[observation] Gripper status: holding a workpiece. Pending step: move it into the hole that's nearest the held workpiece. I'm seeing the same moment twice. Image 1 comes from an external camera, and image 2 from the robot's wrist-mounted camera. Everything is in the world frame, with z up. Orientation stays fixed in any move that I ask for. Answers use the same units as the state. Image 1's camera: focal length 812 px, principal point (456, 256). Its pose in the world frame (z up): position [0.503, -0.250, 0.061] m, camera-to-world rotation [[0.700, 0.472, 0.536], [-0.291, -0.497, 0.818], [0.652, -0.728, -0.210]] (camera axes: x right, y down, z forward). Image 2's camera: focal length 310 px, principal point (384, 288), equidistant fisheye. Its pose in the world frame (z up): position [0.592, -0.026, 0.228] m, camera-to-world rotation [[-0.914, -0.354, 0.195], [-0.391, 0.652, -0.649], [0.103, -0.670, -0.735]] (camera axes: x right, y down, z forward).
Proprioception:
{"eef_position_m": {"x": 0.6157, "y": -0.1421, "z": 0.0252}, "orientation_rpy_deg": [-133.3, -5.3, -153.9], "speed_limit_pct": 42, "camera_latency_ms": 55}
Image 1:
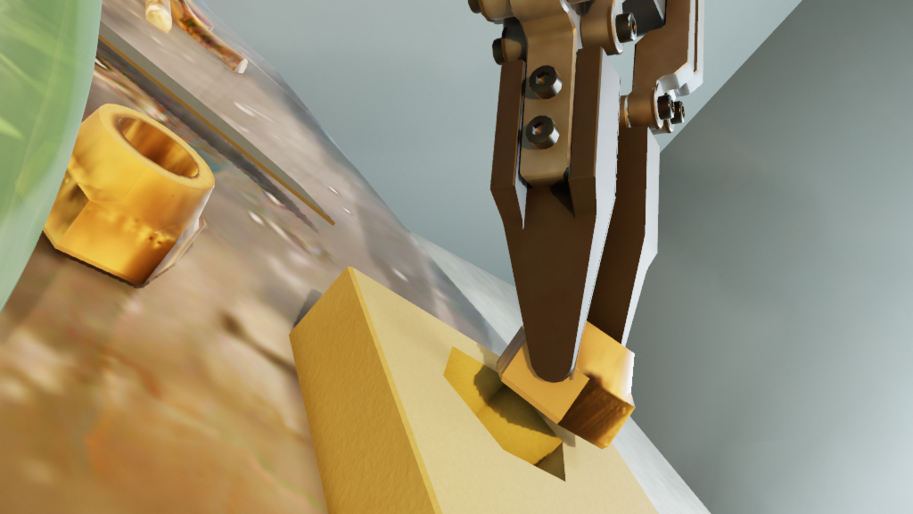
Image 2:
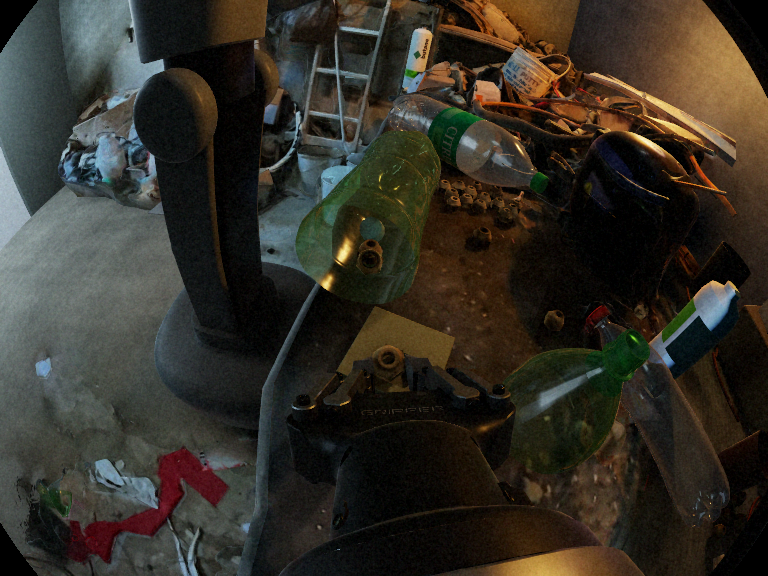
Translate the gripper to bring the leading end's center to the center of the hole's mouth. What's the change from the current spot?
{"x": -0.0101, "y": -0.0032, "z": -0.0034}
